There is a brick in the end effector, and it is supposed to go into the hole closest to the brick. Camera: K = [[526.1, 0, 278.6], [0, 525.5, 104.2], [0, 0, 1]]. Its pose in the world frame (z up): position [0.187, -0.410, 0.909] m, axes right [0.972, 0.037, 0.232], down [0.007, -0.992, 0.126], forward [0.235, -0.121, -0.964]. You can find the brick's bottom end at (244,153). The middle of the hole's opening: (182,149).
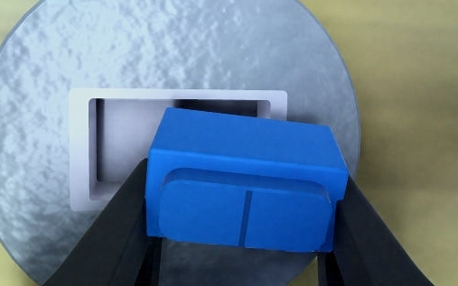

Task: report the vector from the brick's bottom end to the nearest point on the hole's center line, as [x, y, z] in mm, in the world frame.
[-11.3, -1.0, 0.0]
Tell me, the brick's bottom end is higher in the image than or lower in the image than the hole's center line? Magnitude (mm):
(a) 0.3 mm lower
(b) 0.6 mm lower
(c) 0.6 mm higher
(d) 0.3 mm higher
c
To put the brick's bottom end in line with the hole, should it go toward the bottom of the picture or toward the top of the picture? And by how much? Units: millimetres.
down, 0.6 mm
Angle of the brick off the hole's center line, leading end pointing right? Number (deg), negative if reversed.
9
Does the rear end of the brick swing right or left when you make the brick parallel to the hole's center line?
right
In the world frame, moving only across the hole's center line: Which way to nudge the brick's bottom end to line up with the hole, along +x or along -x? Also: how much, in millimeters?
-x, 11.3 mm
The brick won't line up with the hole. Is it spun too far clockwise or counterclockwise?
It's spun 5° too far clockwise.
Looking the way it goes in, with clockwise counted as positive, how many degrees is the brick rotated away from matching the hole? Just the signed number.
+5
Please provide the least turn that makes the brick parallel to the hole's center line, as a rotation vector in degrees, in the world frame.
[-12, 9, 0]
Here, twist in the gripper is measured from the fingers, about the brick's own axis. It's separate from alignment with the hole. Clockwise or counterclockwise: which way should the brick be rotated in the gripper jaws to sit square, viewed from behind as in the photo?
Counterclockwise
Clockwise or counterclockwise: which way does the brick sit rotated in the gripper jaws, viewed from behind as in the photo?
Clockwise
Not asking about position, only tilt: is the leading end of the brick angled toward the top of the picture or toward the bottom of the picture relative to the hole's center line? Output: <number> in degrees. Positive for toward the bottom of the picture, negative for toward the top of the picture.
-12
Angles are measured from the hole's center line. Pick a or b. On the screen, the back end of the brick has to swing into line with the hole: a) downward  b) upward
b
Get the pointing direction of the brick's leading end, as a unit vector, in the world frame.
[0.16, 0.21, -0.97]
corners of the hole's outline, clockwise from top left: (88,98), (270,100), (267,194), (89,200)
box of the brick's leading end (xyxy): [159, 106, 331, 197]
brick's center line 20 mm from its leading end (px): (245,206)
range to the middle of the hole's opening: 11.1 cm
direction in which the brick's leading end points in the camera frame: [-0.07, -0.33, 0.94]
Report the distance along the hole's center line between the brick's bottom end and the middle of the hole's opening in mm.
Can't tell exactly when looking along the axis: roughly 8 to 20 mm. A side view would settle it.
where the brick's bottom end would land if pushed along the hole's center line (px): (236,143)
